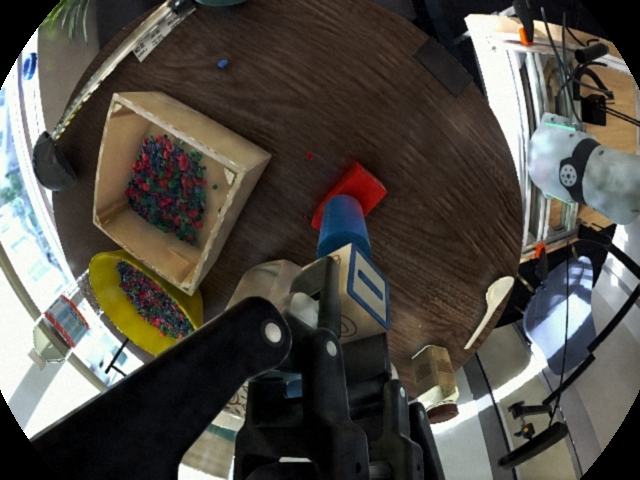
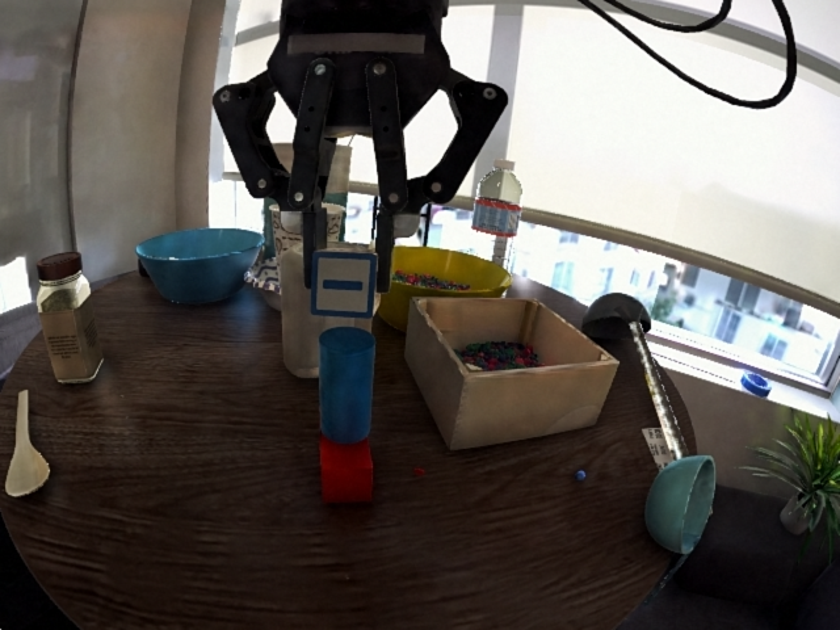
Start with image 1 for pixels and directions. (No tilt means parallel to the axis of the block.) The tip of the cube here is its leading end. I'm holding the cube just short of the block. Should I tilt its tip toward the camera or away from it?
Away from the camera.
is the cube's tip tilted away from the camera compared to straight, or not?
no
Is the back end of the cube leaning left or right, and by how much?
Left, 6°
